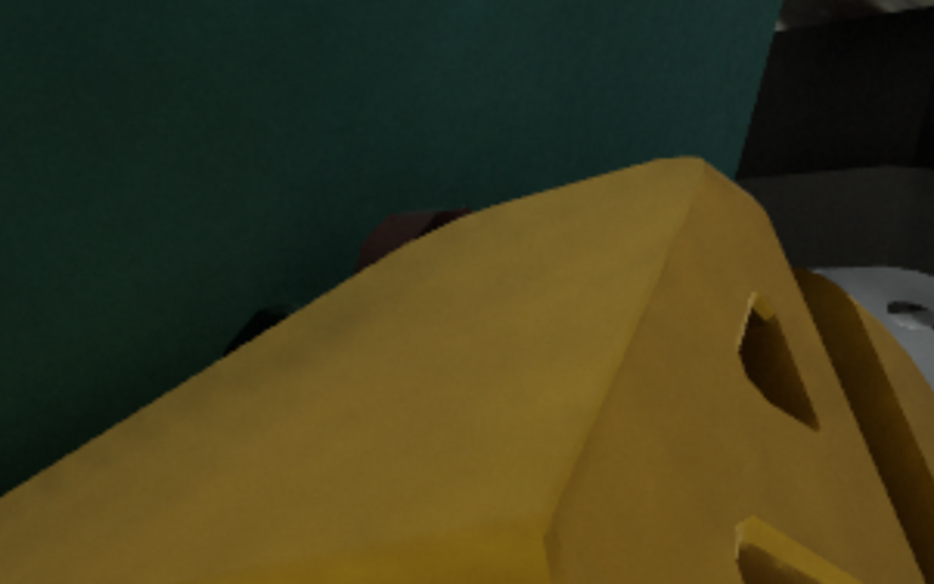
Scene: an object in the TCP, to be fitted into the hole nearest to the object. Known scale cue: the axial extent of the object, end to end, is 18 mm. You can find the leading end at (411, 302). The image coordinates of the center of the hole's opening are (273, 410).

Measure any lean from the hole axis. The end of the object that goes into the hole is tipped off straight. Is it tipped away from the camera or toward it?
away
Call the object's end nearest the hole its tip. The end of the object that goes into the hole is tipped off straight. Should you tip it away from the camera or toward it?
toward
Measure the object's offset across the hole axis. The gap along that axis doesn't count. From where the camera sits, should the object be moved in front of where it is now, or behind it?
in front
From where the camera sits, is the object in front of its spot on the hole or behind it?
behind
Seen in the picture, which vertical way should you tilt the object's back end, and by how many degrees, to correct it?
Down, 7°
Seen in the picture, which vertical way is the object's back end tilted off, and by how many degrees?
Up, 7°
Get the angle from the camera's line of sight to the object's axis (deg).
48
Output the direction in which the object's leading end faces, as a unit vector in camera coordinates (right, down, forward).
[-0.80, 0.11, 0.59]
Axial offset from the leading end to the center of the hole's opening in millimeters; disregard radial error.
5.9 mm
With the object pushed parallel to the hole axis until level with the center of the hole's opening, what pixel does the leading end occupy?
(307, 286)
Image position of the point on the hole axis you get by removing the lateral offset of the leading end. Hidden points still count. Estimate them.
(378, 430)
